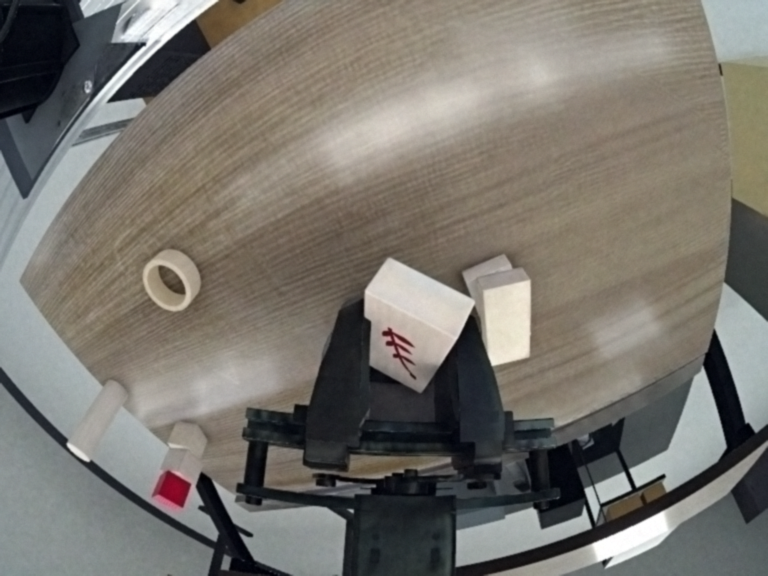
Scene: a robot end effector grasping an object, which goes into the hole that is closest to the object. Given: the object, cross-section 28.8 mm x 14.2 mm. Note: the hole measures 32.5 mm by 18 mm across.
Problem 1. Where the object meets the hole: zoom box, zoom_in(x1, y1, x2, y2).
zoom_in(310, 250, 490, 430)
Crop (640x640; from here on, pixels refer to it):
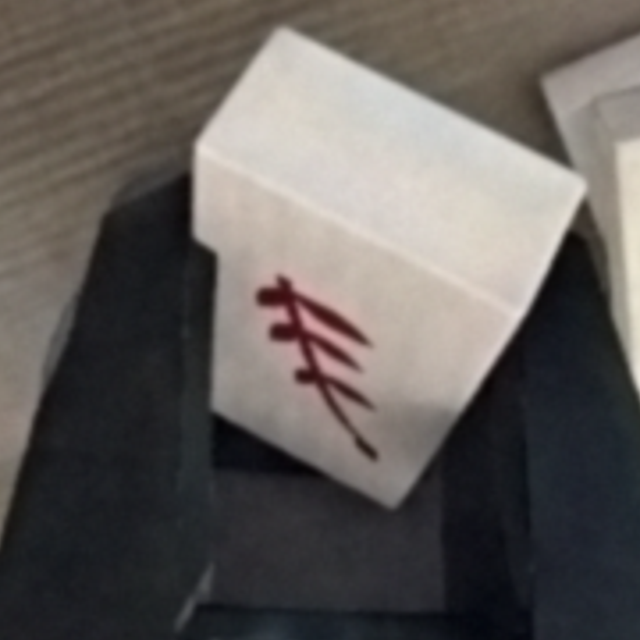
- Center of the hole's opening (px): (302, 406)
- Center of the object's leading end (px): (318, 407)
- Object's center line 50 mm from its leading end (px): (376, 222)
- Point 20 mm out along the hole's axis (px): (319, 345)
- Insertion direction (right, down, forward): [-0.07, 0.53, 0.85]
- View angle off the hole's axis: 20°
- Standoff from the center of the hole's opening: 1.7 mm
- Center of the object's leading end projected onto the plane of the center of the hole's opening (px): (316, 412)

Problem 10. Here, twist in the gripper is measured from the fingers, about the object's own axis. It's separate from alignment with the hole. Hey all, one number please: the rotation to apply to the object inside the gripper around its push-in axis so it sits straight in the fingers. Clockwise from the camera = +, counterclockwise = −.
-27°

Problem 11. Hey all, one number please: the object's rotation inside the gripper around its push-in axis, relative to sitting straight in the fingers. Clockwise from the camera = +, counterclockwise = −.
27°

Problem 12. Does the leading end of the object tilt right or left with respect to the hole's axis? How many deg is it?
0°

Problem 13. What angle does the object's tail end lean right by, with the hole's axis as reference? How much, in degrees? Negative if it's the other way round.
0

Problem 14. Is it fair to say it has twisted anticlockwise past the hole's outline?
No

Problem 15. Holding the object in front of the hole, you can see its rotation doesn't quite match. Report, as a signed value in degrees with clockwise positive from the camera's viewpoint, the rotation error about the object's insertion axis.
+27 degrees

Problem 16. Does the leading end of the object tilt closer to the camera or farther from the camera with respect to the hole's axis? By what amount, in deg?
Farther, 1°
